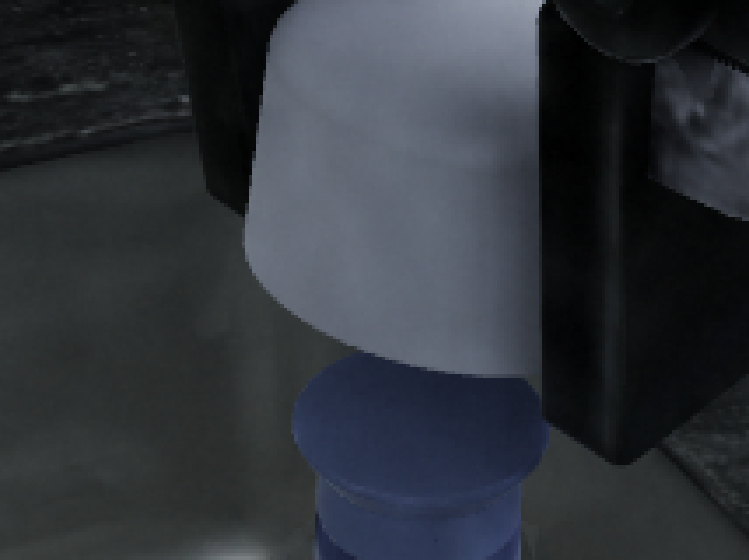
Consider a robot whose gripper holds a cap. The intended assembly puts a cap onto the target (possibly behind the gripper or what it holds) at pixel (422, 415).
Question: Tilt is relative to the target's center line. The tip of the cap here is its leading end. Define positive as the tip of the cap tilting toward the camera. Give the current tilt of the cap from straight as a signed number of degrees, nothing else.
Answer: 4
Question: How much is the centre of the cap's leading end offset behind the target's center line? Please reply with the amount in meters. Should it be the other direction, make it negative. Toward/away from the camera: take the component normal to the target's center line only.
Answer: 0.008
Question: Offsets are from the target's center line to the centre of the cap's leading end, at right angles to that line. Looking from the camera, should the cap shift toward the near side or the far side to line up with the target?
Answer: Near side
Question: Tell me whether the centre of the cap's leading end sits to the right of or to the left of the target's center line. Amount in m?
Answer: right, 0.001 m
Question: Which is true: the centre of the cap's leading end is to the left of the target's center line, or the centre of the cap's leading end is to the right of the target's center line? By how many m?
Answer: right, 0.001 m
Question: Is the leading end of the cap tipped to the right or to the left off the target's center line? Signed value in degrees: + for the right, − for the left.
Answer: -7
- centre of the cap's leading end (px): (445, 268)
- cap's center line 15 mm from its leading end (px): (478, 92)
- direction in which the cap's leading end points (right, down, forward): [-0.21, 0.76, 0.61]
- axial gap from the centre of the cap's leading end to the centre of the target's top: 0.009 m
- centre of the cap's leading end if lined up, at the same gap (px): (425, 323)
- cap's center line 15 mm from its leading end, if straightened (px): (452, 96)
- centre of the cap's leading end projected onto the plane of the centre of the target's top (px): (441, 358)
